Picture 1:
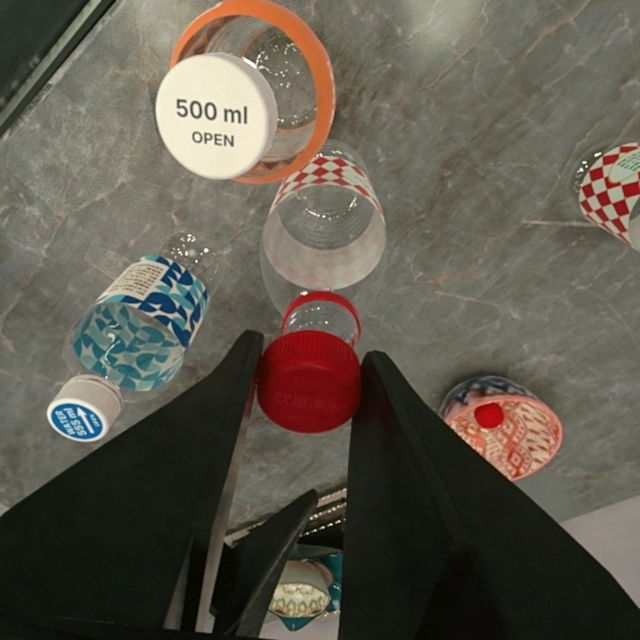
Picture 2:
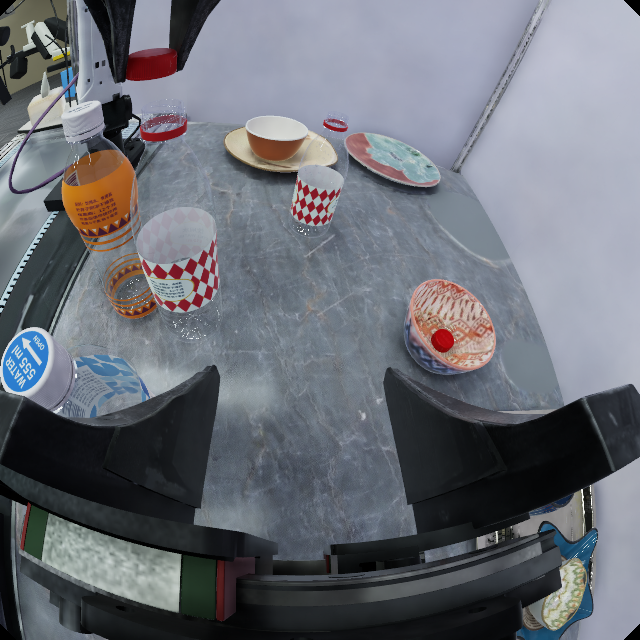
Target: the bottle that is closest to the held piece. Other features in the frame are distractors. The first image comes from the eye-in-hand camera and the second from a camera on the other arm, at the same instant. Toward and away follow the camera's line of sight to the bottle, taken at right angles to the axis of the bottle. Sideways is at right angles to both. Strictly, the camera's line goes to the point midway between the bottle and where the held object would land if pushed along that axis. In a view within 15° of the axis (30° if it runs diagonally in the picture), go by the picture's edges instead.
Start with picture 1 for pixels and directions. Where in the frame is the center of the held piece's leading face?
(310, 369)
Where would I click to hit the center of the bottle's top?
(320, 352)
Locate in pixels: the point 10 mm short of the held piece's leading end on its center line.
(308, 395)
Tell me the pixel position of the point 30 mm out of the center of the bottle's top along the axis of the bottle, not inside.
(318, 417)
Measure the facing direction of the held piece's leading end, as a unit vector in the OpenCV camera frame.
[0.02, -0.58, 0.82]
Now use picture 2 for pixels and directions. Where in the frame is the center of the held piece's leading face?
(150, 73)
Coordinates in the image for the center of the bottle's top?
(162, 105)
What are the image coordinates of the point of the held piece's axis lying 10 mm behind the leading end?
(151, 56)
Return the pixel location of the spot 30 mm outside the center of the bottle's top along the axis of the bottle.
(161, 55)
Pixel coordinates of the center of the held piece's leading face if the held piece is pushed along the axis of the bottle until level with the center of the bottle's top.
(152, 103)
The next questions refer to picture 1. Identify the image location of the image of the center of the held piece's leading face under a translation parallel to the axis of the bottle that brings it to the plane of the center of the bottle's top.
(312, 332)
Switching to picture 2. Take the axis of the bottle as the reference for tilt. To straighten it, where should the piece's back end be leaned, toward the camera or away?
It should be leaned away from the camera.
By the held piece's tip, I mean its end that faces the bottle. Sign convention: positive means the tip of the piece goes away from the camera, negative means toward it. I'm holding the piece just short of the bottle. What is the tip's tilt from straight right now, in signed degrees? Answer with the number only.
3
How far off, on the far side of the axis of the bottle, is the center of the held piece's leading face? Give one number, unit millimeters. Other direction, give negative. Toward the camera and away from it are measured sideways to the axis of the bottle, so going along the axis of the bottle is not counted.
5.6
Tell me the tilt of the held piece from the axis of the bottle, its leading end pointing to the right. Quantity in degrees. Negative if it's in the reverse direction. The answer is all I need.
-2
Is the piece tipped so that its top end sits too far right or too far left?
right
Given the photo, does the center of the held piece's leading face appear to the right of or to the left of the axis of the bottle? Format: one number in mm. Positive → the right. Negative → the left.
-5.9
